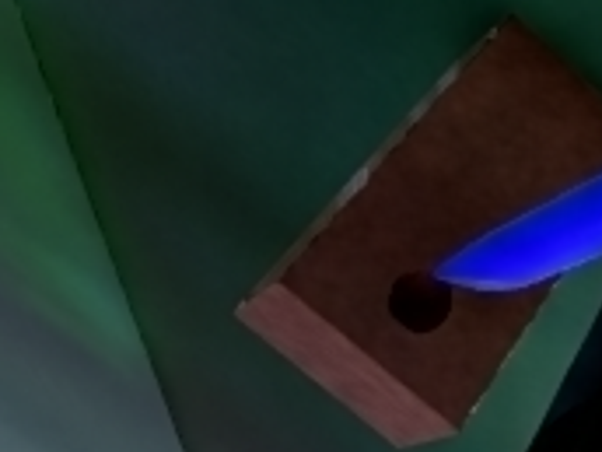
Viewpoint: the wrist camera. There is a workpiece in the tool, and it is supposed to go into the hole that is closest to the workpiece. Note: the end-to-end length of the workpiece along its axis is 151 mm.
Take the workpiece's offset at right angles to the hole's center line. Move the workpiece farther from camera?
No
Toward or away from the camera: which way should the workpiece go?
Toward the camera
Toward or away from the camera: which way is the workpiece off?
Away from the camera
